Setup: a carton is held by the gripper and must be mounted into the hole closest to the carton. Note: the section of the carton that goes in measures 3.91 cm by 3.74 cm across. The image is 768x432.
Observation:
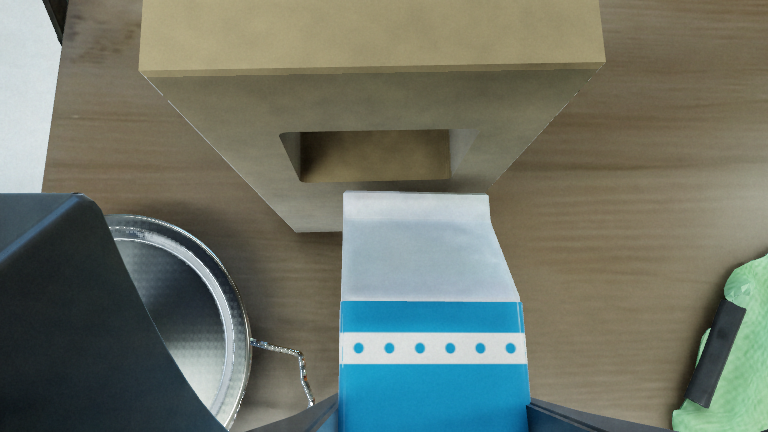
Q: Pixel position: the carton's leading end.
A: (416, 191)
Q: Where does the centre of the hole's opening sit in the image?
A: (377, 159)
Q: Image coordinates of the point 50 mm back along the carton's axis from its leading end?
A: (422, 393)
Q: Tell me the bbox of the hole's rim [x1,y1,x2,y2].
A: [273, 127, 481, 182]
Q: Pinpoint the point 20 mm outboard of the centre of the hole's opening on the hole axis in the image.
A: (379, 246)
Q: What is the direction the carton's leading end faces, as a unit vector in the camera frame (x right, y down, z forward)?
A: [-0.01, -0.96, 0.26]
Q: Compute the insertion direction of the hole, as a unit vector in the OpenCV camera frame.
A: [-0.03, -0.98, 0.19]
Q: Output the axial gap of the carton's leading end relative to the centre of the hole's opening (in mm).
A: 4 mm
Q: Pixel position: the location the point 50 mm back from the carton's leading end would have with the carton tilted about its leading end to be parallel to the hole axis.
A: (424, 391)
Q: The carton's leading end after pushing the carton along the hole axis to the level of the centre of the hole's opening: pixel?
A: (415, 177)
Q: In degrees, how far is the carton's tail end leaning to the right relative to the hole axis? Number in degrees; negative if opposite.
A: -1
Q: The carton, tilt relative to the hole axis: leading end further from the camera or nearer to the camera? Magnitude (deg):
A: Further, 5°
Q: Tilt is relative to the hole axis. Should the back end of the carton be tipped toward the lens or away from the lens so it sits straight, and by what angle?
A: Away from the lens, 5°
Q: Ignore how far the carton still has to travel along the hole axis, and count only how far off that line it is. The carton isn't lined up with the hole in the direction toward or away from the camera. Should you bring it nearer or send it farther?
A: Nearer
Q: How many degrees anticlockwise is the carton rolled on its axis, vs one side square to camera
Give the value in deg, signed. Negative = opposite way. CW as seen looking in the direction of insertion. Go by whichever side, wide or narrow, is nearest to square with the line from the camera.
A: -8
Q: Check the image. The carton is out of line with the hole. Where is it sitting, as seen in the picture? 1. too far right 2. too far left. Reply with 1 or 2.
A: 1
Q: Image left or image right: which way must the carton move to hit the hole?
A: Image left
